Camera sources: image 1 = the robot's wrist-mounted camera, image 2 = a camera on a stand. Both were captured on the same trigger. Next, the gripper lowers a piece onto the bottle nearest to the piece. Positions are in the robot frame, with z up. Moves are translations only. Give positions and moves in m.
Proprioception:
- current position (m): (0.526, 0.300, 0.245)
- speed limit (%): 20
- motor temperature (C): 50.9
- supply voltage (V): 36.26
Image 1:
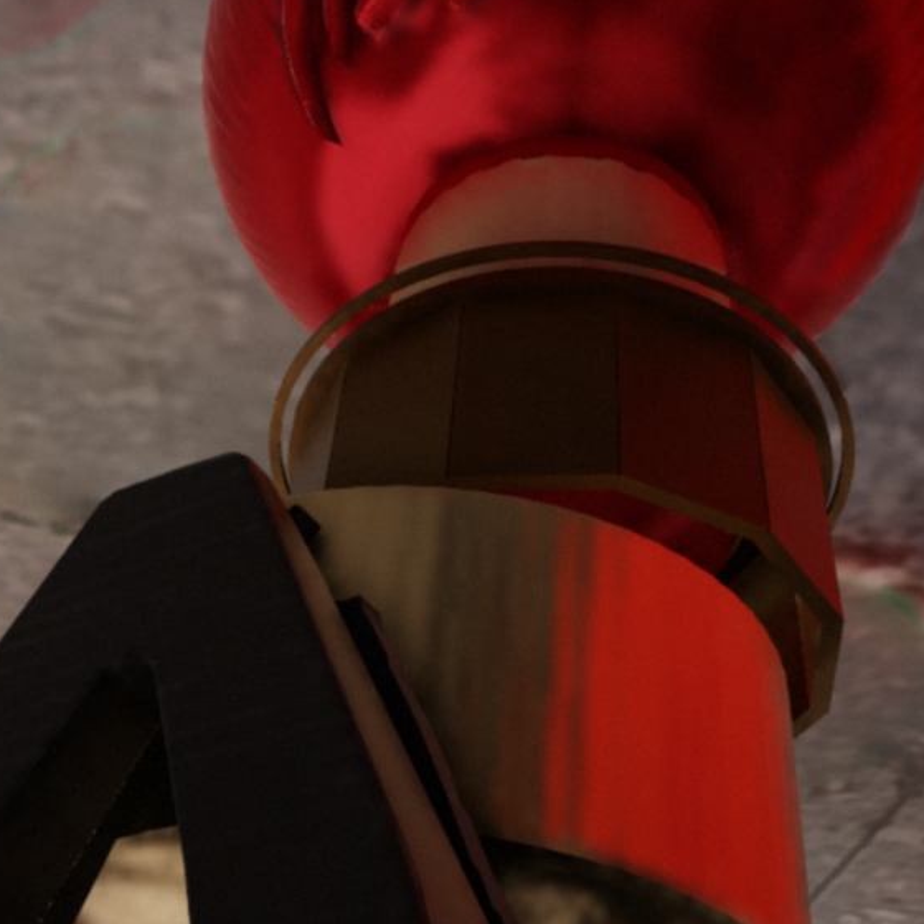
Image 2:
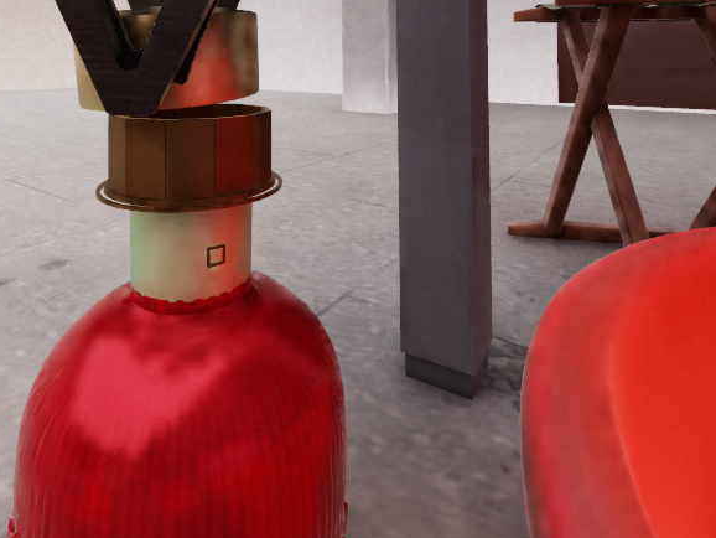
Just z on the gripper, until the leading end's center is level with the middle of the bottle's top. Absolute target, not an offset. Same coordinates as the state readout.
(0.526, 0.300, 0.242)
